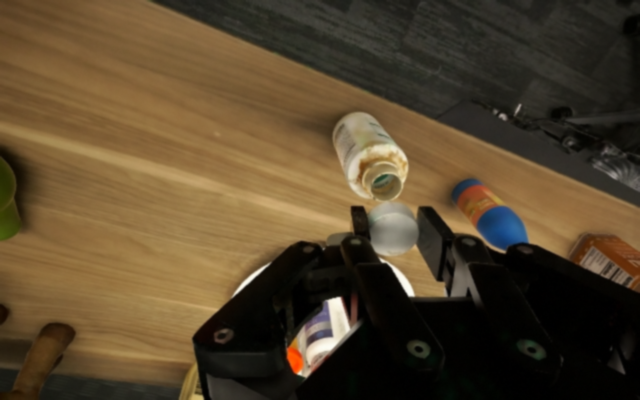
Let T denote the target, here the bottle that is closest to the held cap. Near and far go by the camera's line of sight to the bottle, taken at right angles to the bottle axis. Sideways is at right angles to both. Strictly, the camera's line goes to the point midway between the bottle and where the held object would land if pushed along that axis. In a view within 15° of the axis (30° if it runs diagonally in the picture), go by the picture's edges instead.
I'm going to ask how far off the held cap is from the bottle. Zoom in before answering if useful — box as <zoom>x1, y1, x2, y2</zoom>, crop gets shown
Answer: <zoom>310, 140, 430, 260</zoom>
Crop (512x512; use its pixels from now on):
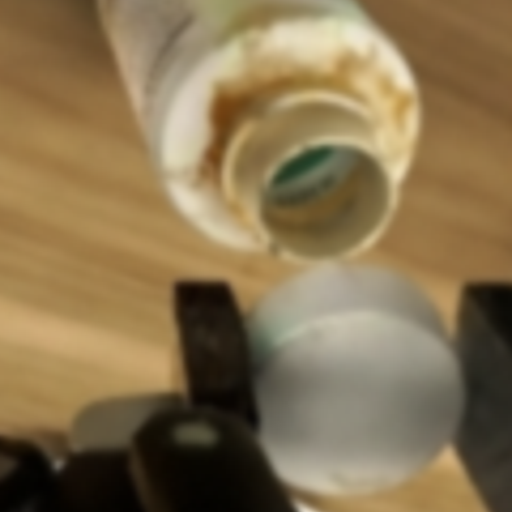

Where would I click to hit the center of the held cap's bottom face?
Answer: [337, 356]

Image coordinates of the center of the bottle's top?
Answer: [325, 203]

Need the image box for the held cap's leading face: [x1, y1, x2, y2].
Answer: [227, 261, 446, 444]

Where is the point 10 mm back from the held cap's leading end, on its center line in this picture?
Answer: [352, 403]

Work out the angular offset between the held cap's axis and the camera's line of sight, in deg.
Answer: 35

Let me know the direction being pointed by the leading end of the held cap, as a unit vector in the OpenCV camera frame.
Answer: [0.01, -0.49, 0.87]

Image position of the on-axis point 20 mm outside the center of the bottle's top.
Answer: [367, 277]

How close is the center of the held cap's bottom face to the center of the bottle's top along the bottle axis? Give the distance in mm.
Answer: 33.2 mm

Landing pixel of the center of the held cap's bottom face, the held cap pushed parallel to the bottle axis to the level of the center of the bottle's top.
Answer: [273, 222]

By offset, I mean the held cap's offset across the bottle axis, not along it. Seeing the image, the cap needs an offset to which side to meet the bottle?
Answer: The right

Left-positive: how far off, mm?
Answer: 7.9 mm

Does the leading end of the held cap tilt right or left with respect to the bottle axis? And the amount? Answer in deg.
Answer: 4 deg right
